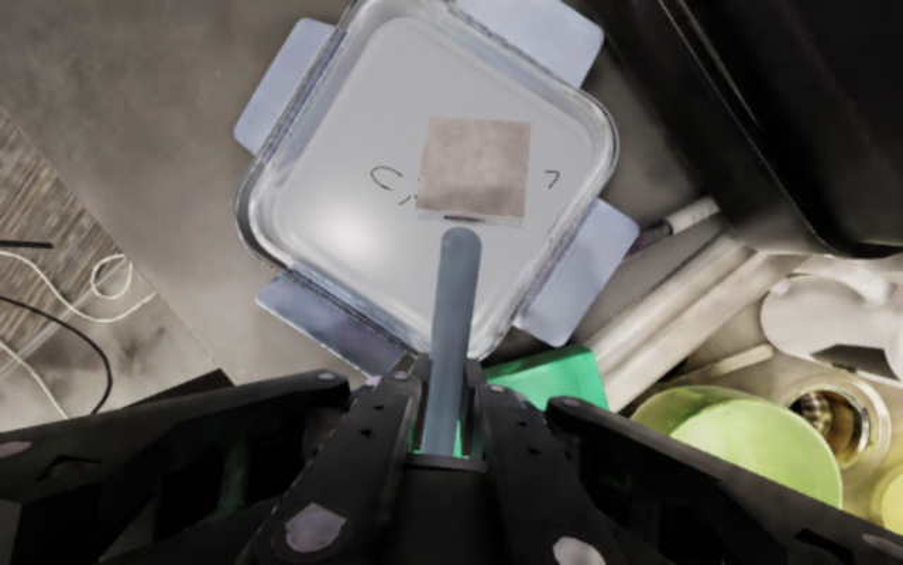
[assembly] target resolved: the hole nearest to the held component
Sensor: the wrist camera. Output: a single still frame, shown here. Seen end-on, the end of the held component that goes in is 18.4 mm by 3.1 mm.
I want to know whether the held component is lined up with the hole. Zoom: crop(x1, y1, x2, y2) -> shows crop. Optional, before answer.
crop(370, 200, 570, 400)
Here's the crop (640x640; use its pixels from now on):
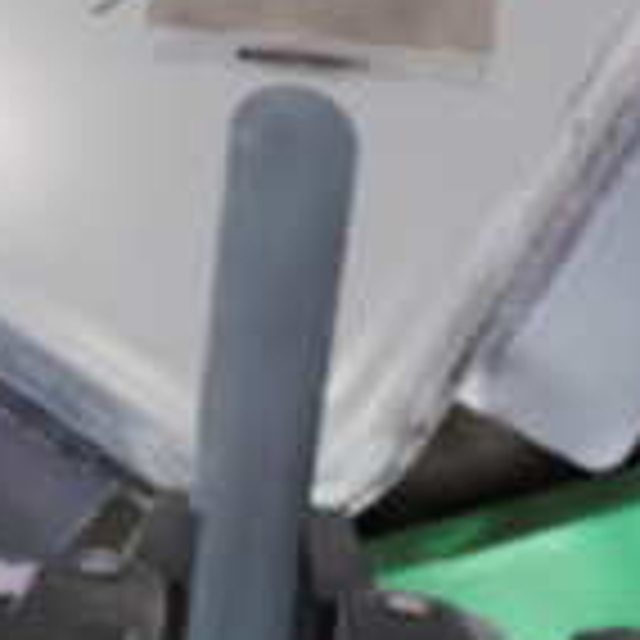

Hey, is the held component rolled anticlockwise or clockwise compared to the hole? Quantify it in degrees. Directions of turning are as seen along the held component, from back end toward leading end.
18° clockwise

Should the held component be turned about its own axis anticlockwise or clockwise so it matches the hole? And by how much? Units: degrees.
18° anticlockwise

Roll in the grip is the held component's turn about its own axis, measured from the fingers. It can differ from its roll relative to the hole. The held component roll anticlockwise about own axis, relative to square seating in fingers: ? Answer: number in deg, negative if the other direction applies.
-14

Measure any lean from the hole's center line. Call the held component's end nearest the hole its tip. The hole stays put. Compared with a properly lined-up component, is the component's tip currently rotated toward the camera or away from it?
The tip is rotated 5° away from the camera.

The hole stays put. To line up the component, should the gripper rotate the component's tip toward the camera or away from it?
Rotate the tip 5° toward the camera.

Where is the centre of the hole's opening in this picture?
(303, 59)

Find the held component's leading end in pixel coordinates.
(299, 88)

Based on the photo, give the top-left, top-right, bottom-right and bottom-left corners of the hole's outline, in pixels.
(234, 47), (372, 59), (370, 71), (237, 59)

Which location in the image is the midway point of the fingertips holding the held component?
(244, 577)

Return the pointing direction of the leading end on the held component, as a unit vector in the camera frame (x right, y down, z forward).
[0.11, -0.95, 0.29]

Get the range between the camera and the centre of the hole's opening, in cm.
14.6 cm

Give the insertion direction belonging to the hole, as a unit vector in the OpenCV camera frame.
[0.12, -0.97, 0.21]

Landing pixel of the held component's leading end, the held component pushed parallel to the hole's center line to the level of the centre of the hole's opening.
(303, 60)
